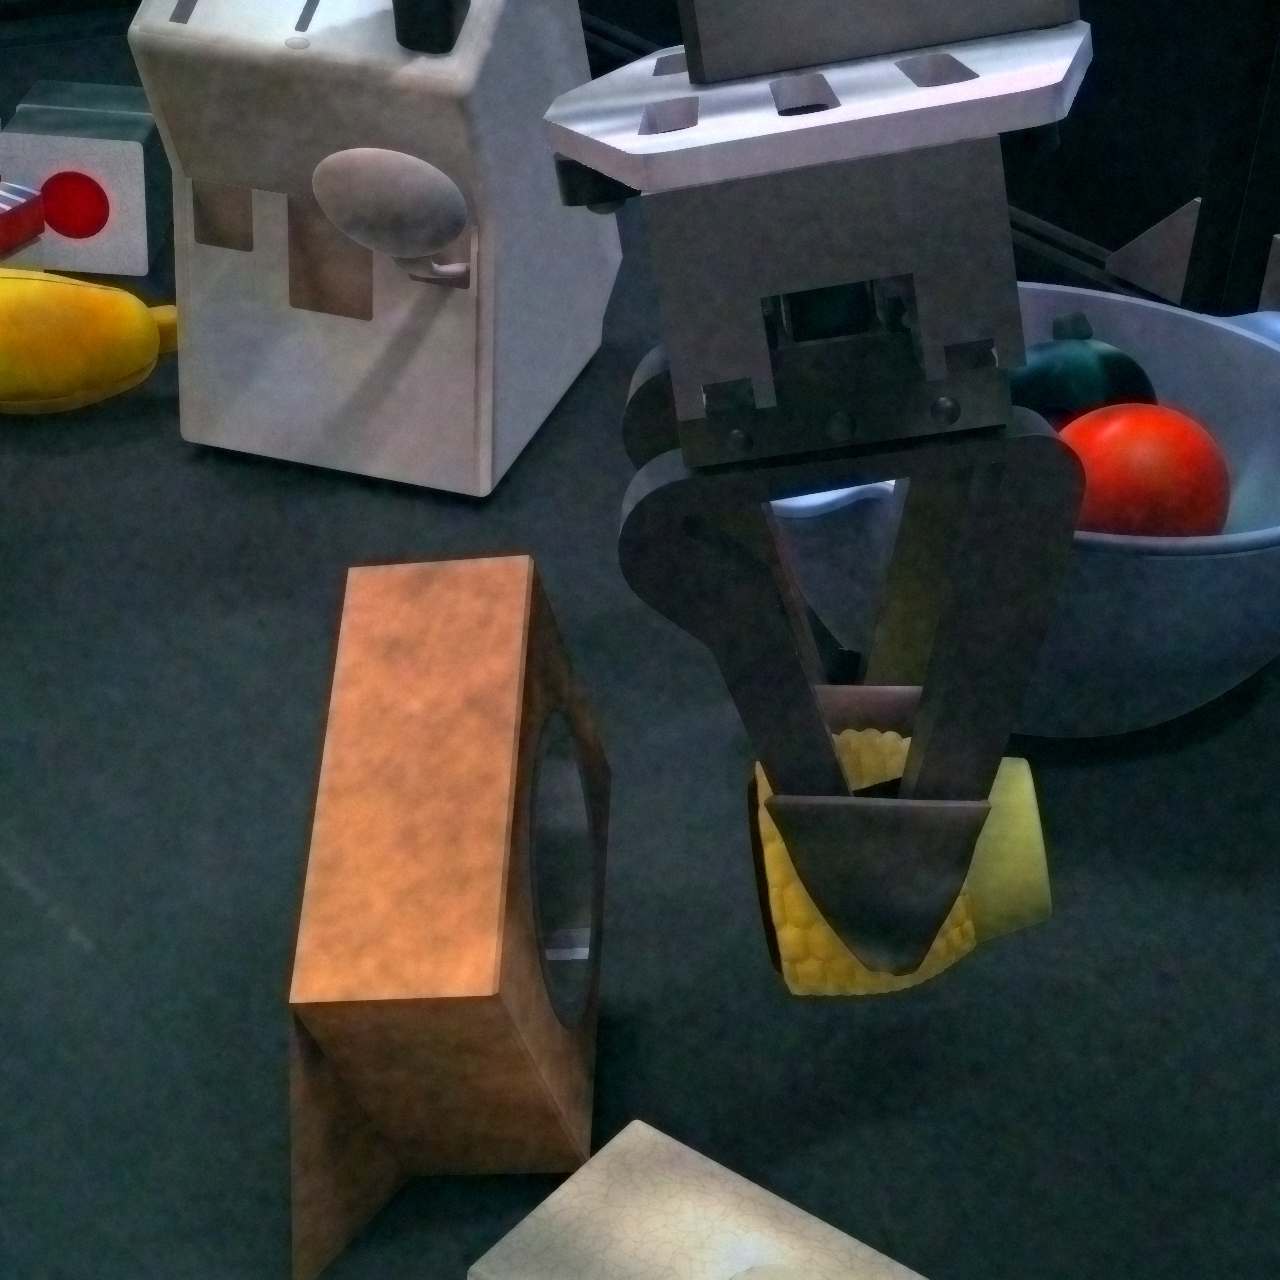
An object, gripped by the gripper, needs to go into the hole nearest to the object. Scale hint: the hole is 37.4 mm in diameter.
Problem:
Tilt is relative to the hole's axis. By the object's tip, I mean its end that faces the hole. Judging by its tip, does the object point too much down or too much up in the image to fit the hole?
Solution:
down

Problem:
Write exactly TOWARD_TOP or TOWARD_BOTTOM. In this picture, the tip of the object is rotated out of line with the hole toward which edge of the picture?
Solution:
TOWARD_BOTTOM

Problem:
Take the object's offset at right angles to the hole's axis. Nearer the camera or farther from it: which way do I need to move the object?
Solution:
Nearer the camera.

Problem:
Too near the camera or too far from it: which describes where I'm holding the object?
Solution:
Too far from it.

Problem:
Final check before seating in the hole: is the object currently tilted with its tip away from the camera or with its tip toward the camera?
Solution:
It is tilted with its tip 3° toward the camera.

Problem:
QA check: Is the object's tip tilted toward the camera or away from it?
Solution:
The tip is tilted 3° toward the camera.

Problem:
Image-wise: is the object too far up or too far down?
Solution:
Too far down

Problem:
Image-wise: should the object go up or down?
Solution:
Up

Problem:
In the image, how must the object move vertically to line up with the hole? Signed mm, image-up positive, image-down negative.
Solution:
+2 mm
